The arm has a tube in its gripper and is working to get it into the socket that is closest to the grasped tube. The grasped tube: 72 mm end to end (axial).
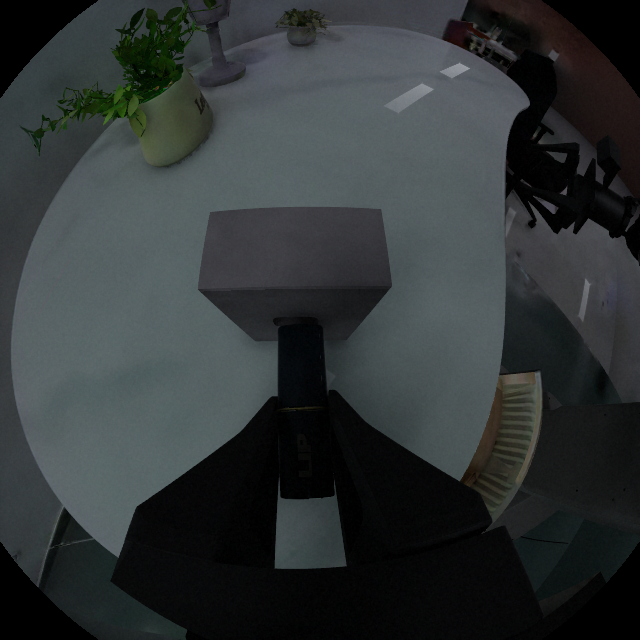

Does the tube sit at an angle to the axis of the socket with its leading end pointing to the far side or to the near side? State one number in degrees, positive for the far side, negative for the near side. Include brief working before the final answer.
If it were straight, the tube would be seen about 79° from end-on
It's seen about 64° from end-on
Its tail end leans 79 - 64 = 15° to the near side, so its leading end points to the far side
Answer: 15
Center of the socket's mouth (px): [295, 321]
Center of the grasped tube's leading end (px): [300, 332]
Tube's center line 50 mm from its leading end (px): [304, 443]
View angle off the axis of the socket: 77°
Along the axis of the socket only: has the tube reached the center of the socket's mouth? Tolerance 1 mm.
No
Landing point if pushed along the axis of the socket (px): [300, 319]
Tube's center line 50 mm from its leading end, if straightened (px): [302, 440]
